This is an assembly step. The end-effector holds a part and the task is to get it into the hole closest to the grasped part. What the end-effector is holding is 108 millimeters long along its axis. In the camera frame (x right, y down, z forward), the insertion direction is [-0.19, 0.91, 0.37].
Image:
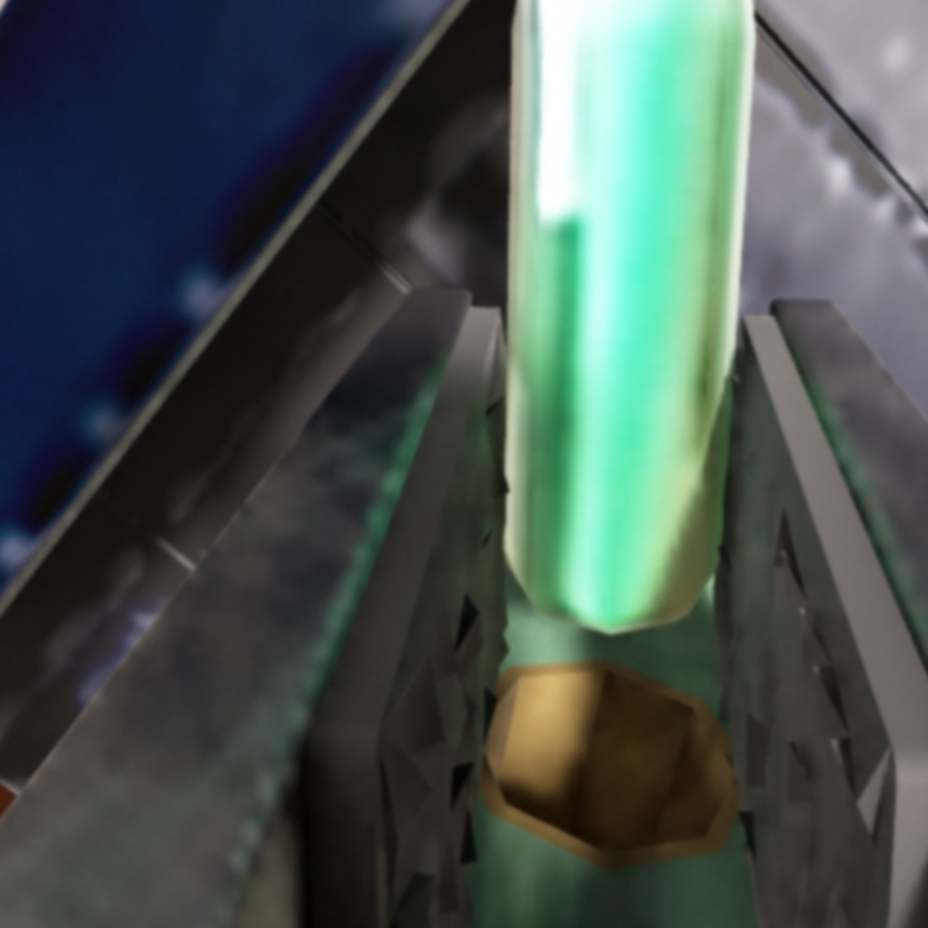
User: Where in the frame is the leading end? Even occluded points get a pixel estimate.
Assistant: (611, 586)
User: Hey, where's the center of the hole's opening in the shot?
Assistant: (606, 751)
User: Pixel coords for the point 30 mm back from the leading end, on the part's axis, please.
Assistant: (629, 131)
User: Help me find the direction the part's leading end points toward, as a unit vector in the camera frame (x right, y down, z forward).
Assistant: [-0.03, 0.93, 0.36]
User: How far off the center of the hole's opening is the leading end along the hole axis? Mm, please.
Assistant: 14.9 mm
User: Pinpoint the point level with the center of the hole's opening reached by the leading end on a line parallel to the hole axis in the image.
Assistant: (569, 762)
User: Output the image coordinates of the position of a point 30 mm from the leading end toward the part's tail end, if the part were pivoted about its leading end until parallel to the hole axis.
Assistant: (716, 142)
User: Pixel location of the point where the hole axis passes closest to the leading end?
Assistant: (649, 578)
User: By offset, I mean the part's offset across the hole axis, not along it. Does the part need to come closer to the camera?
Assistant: No.
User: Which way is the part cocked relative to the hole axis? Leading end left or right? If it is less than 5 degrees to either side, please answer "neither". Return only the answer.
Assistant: Right
